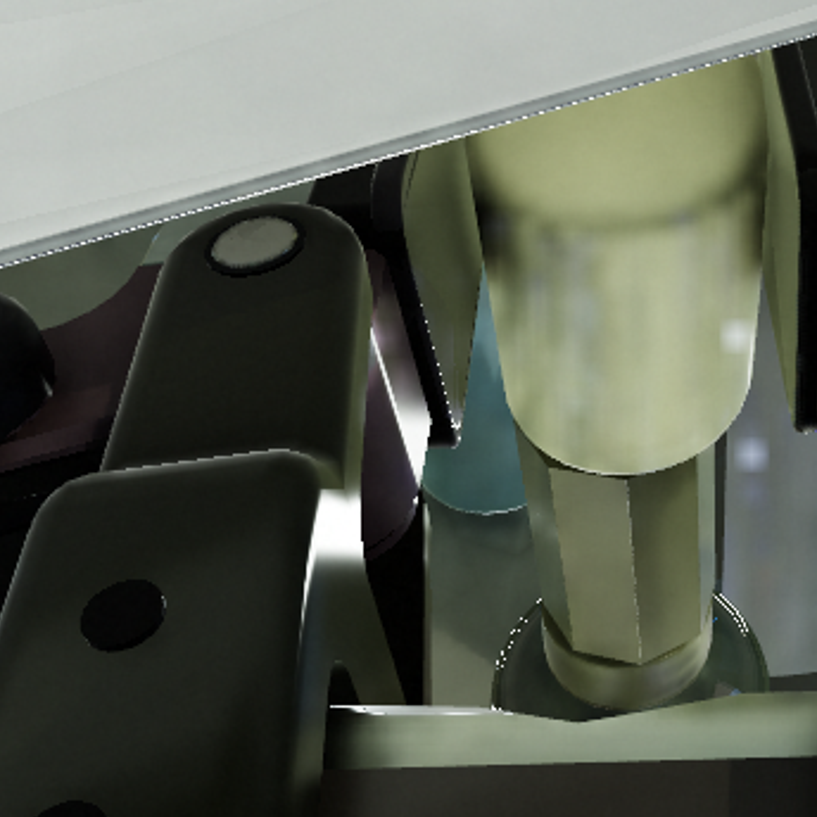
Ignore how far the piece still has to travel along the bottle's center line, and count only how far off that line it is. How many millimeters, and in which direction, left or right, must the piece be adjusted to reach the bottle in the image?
2 mm, left
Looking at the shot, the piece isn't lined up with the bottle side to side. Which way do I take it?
Left
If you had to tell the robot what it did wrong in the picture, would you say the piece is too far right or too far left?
I'd say it's too far right.
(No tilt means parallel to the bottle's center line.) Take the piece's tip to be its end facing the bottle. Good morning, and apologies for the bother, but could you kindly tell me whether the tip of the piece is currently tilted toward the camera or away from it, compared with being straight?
Away
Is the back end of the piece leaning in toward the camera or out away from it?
toward
